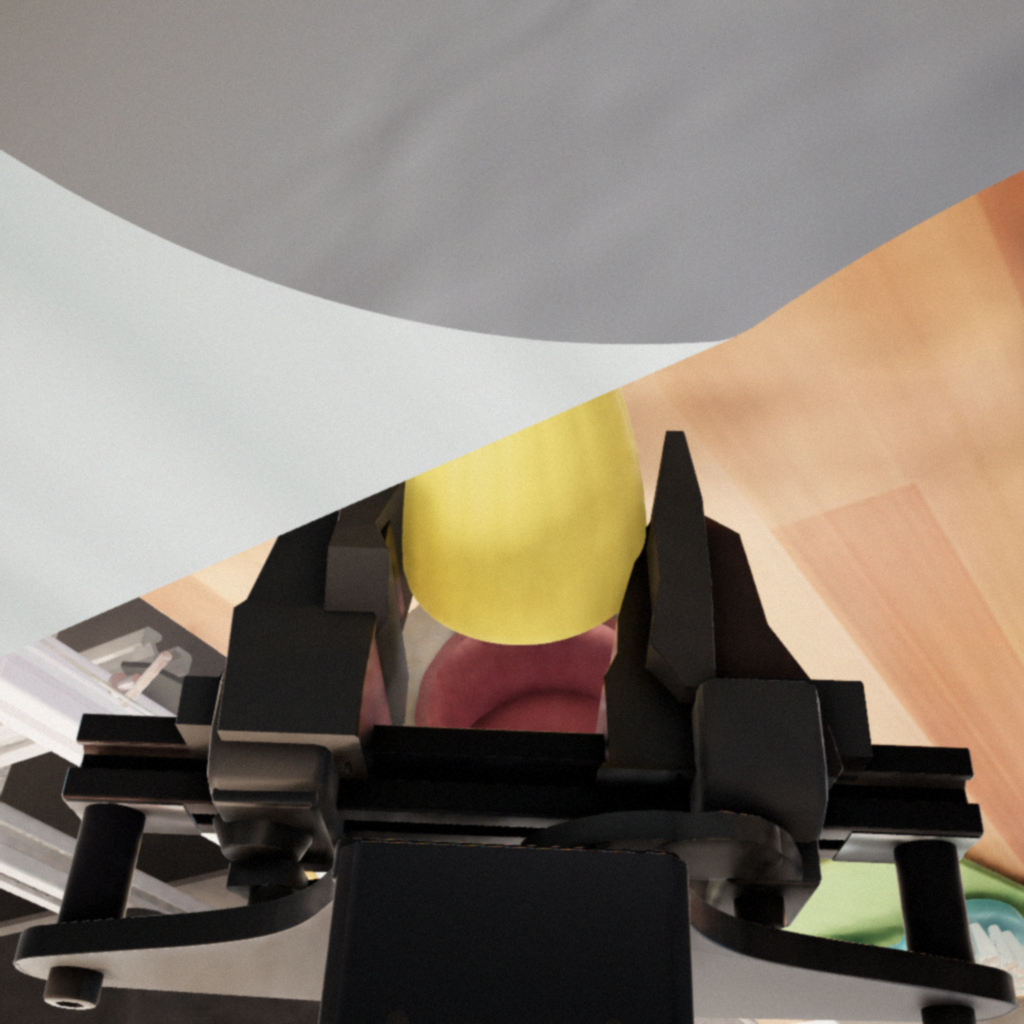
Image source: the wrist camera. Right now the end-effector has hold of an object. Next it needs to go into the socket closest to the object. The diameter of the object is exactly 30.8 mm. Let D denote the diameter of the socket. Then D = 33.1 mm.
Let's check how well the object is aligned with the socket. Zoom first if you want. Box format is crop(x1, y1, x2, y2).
crop(230, 340, 810, 920)
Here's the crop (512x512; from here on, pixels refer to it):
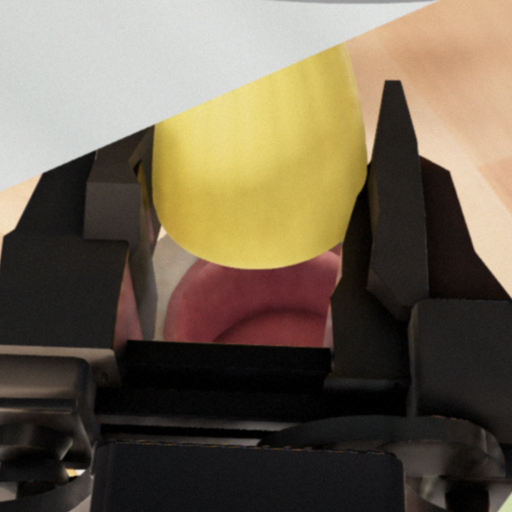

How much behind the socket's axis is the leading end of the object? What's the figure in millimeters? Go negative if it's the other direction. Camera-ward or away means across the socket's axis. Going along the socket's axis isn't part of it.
3.8

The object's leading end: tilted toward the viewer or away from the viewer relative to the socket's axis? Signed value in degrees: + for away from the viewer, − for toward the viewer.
-10
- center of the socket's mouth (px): [275, 323]
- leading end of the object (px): [261, 200]
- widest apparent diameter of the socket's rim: 204 px
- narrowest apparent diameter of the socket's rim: 177 px
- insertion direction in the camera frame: [0.07, 0.63, 0.77]
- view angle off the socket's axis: 30°
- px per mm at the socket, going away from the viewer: 5.3
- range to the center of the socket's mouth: 17.8 cm
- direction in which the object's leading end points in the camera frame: [0.06, 0.76, 0.65]
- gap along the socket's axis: 28.6 mm
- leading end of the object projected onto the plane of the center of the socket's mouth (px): [271, 303]
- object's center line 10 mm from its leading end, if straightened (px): [256, 156]
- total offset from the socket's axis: 3.9 mm
